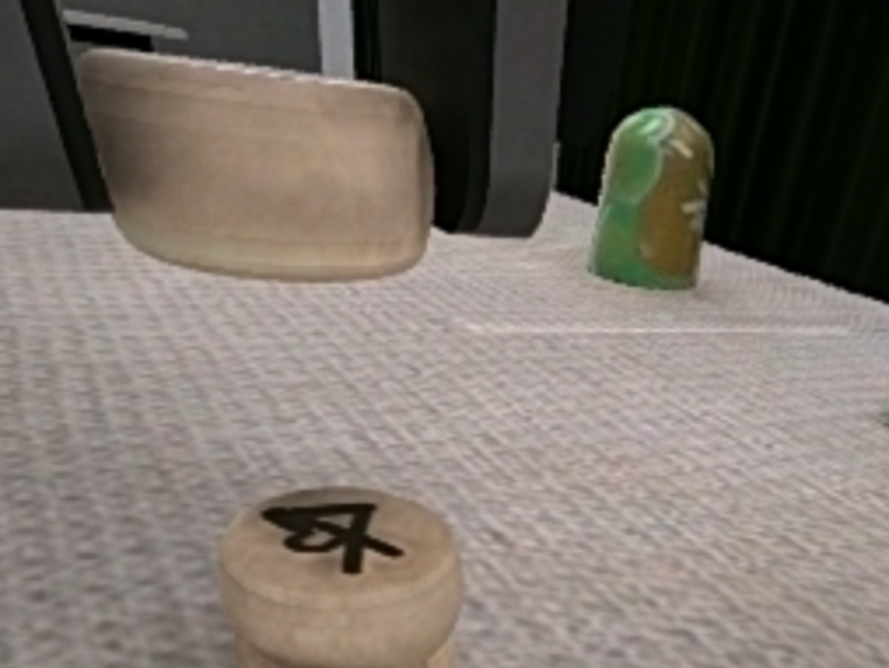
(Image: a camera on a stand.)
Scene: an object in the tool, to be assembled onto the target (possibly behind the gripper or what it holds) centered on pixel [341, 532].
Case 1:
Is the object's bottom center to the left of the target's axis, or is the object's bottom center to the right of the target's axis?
Left
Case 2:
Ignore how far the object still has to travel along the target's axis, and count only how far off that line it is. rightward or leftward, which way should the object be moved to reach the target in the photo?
rightward
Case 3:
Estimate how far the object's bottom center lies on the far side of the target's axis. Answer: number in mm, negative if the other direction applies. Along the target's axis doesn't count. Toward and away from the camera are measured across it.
+5
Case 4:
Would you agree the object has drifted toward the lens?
No
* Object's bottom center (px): (283, 253)
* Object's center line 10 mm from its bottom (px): (260, 92)
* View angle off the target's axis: 61°
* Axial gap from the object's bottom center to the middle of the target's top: 23 mm
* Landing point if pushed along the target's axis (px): (316, 508)
